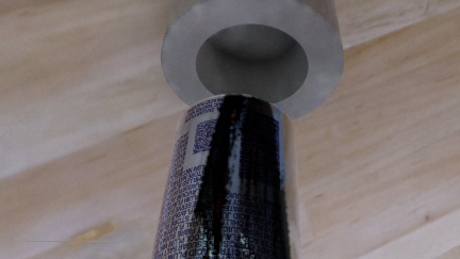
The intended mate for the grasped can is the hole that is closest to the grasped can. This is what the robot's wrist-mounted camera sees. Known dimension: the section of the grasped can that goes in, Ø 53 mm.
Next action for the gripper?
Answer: Move the grasped can 5.6 mm to the right and 6.7 mm nearer to the camera. Then push it straight in.

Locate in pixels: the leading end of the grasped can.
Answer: [236, 126]

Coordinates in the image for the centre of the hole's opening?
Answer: [251, 68]

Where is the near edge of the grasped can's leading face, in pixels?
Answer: [238, 90]

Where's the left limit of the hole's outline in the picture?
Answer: [195, 65]

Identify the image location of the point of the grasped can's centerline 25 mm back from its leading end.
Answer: [233, 173]

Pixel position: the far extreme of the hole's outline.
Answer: [249, 106]

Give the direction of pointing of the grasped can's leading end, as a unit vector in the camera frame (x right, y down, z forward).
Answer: [0.04, -0.67, 0.74]

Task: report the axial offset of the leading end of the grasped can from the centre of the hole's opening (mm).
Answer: 32.0 mm

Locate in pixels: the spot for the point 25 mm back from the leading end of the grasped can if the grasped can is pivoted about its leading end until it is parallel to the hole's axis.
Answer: [233, 173]

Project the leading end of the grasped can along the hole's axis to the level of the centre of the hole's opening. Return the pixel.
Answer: [240, 77]

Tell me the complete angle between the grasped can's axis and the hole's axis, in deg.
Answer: 1 degree
